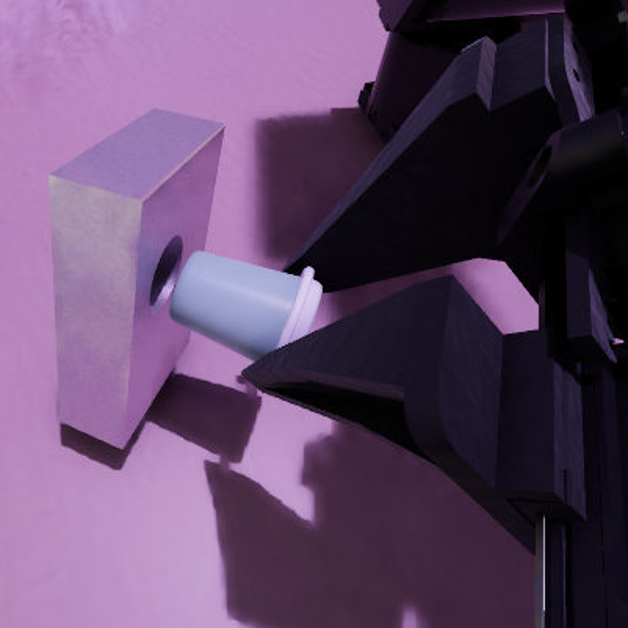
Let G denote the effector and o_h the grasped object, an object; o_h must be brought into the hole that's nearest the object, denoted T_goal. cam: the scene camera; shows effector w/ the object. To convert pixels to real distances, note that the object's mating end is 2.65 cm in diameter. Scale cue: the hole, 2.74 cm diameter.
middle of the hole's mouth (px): [166, 274]
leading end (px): [182, 284]
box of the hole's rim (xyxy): [149, 235, 182, 312]
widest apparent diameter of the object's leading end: 74 px
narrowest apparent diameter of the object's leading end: 12 px
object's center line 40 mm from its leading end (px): [299, 328]
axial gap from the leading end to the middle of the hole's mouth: 6.3 mm
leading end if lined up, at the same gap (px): [184, 280]
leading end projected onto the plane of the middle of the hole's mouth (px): [164, 278]
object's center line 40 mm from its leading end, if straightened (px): [302, 324]

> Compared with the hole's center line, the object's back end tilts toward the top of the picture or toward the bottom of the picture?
down

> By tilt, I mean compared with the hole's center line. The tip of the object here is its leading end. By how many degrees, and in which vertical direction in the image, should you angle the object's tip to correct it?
2° down

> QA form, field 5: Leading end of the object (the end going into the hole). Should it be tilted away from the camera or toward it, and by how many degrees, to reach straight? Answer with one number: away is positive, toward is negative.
5°

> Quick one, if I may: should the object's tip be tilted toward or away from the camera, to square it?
Away
